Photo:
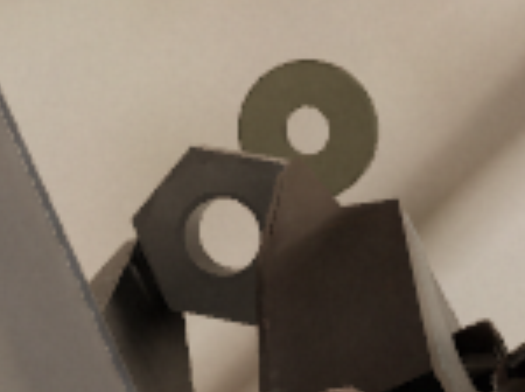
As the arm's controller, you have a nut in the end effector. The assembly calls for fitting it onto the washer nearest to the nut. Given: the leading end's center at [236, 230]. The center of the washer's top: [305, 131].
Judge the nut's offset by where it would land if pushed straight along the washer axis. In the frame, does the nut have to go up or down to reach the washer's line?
It has to go up in the frame.
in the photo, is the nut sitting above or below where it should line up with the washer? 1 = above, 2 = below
2
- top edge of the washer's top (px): [305, 59]
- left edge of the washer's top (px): [236, 129]
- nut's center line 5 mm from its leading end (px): [227, 234]
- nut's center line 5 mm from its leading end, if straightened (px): [221, 236]
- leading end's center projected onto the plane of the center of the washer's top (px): [323, 197]
